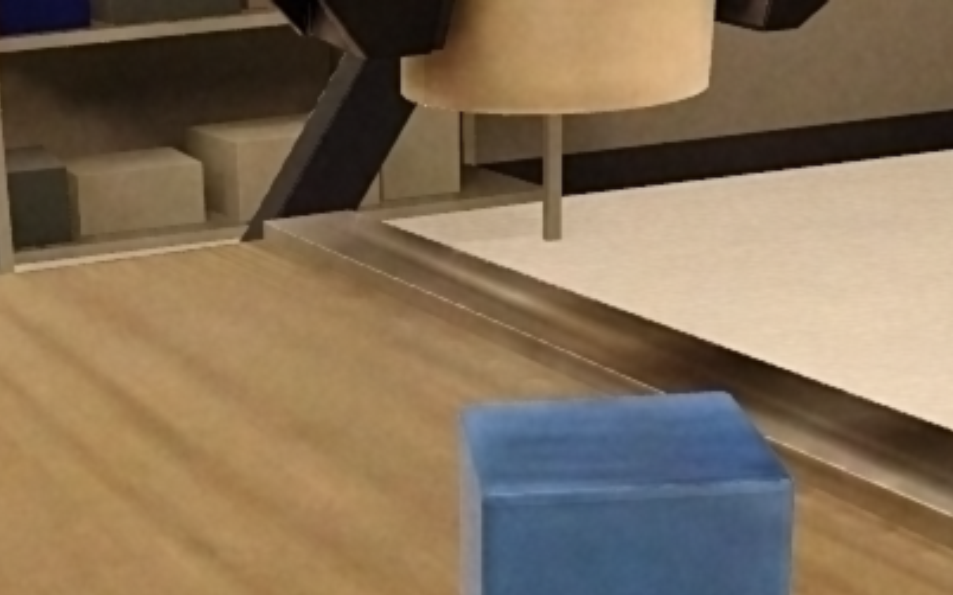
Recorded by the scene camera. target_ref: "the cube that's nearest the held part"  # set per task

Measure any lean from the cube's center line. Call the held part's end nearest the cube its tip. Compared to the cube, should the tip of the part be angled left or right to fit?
Right.

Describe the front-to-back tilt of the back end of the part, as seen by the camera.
Leaning toward the camera

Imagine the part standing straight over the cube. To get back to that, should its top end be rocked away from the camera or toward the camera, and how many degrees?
Away from the camera, 2.3 degrees.

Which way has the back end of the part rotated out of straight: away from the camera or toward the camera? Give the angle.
Toward the camera, 2.3°

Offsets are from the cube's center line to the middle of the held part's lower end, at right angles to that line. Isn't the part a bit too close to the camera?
No

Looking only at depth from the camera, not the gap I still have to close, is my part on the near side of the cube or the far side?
It's on the far side.

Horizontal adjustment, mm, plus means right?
6 mm

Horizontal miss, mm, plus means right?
-6 mm
